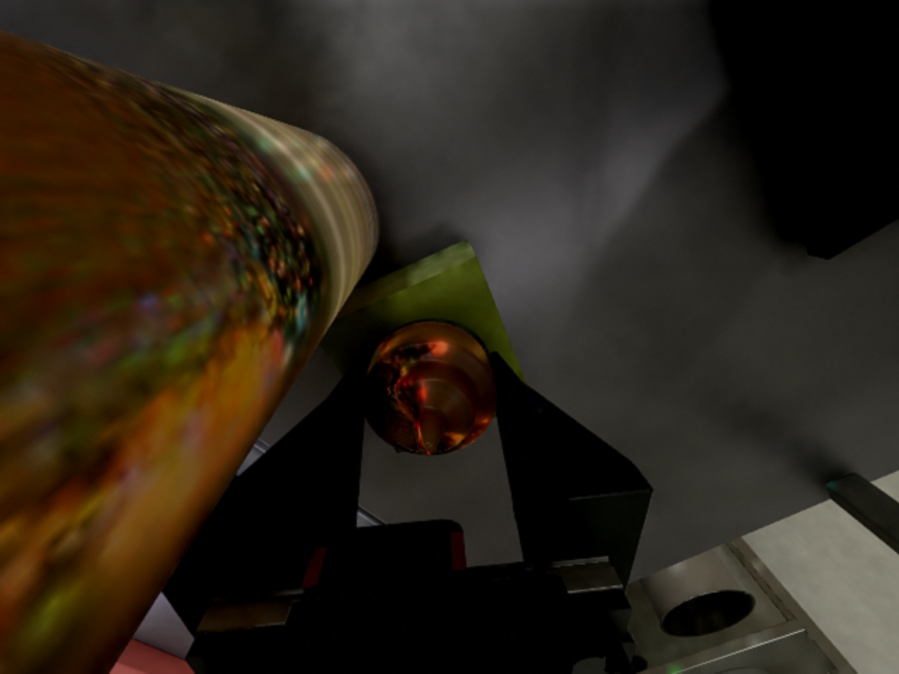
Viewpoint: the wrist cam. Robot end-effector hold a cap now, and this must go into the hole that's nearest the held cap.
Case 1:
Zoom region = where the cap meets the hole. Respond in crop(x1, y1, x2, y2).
crop(280, 260, 570, 550)
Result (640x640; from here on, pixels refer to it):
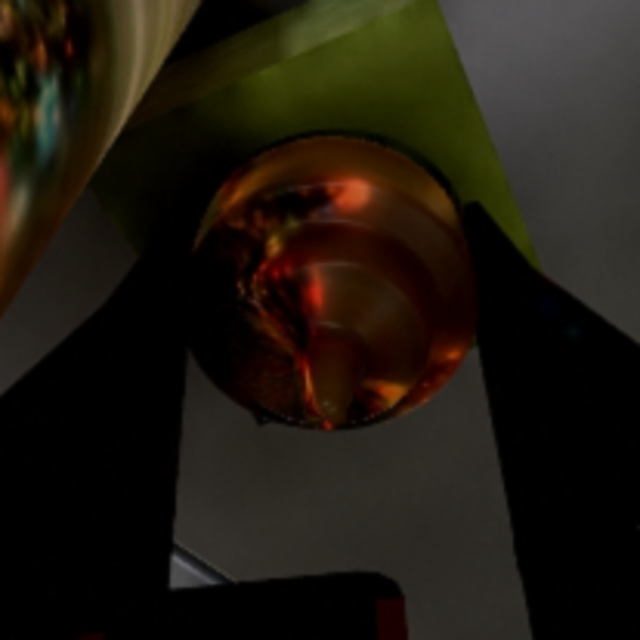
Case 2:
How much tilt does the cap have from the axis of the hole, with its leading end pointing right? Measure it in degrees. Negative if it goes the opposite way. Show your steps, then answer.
Leading end at (332,260)
30 mm back along its center line: (330,345)
If it were straight, that would be at (333,356)
The difference has a component of 2.0 px left
At about 5.65 px/mm, that's 2.0 / 5.65 = 0.4 mm
Its rear end leans asin(0.4 / 30) = 1° that way, so its leading end points right
Answer: 1
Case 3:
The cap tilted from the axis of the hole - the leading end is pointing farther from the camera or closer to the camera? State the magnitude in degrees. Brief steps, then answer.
If it were straight, the cap would be seen about 34° from end-on
It's seen about 30° from end-on
Its rear end leans 34 - 30 = 4° closer to the camera, so its leading end points farther from the camera
Answer: farther, 4°
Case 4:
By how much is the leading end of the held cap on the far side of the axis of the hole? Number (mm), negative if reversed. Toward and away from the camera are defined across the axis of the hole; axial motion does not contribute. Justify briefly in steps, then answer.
Leading end at (332,260), hole at (337,249)
Gap along the axis ≈ 4.5 mm
Pushed straight in, it lands at (332,248)
Its miss has a component of 1.1 px closer to the camera
Scale that way ≈ 3.8 px/mm
Offset = 1.1 / 3.8 = 0.3 mm
Answer: -0.3
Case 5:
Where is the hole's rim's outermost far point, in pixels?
(338,352)
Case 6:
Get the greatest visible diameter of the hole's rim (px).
266 px
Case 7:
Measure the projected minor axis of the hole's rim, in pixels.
222 px
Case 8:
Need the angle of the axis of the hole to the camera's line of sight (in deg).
33°
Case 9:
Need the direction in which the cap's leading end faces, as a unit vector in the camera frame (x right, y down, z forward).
[-0.05, -0.38, 0.92]
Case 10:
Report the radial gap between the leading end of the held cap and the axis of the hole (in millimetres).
1.2 mm
